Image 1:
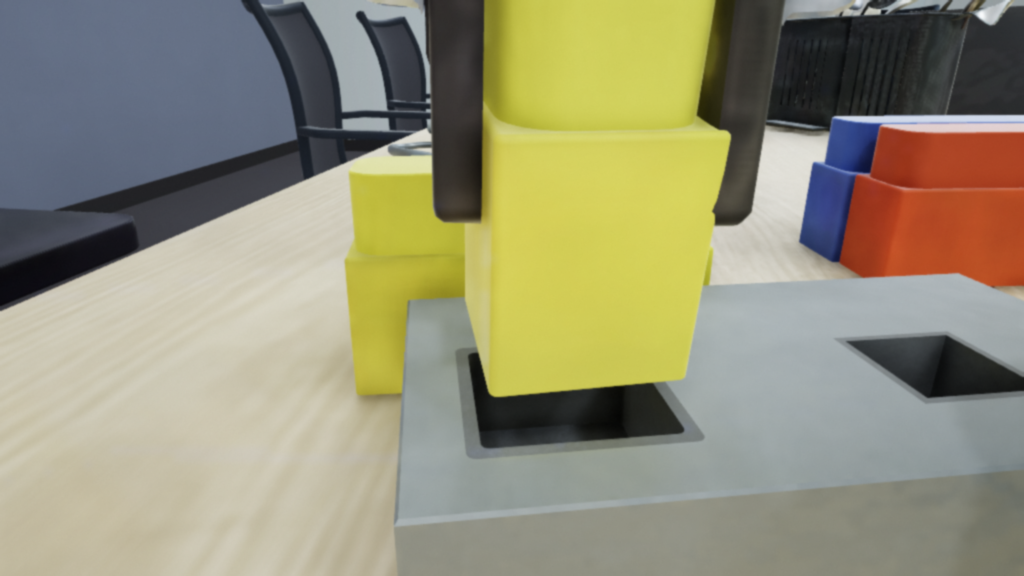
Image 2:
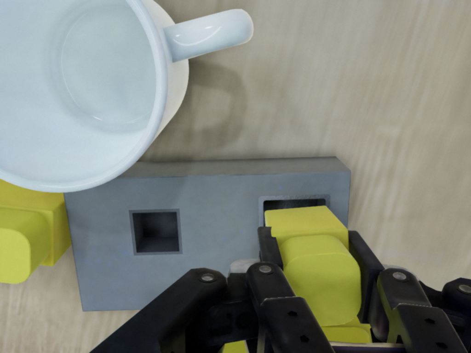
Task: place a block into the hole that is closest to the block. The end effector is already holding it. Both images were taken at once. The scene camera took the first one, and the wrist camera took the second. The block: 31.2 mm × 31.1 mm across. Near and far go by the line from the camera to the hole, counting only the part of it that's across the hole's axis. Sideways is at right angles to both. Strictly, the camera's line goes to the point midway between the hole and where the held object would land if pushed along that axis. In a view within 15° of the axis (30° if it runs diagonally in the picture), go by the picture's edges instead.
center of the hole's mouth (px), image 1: (564, 388)
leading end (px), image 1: (565, 334)
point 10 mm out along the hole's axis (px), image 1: (566, 337)
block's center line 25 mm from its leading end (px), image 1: (576, 196)
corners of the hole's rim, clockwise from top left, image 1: (467, 353), (625, 343), (687, 433), (481, 449)
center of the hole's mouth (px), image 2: (294, 228)
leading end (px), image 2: (297, 237)
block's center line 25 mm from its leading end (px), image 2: (306, 256)
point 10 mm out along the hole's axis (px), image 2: (297, 236)
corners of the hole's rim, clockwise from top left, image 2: (263, 200), (325, 198), (323, 254), (263, 256)
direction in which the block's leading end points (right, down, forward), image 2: [0.00, -0.17, 0.99]
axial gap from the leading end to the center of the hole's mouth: 10.2 mm
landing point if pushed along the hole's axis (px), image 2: (294, 229)
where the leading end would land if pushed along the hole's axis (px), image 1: (563, 386)
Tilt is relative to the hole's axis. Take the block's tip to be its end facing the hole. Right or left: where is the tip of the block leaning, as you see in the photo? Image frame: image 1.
left
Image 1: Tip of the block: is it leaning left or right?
Left.
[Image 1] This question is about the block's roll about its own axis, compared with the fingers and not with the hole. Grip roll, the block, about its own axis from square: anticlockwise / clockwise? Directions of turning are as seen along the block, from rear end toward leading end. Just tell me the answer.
anticlockwise
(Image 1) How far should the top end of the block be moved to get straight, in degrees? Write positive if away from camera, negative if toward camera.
+7.1°
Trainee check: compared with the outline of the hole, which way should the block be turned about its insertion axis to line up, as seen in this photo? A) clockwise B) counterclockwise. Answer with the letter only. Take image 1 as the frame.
A
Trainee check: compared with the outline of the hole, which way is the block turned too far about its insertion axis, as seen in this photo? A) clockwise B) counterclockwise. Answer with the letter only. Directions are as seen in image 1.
B
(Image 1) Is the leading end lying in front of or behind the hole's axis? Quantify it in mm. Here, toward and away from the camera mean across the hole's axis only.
behind, 0.5 mm
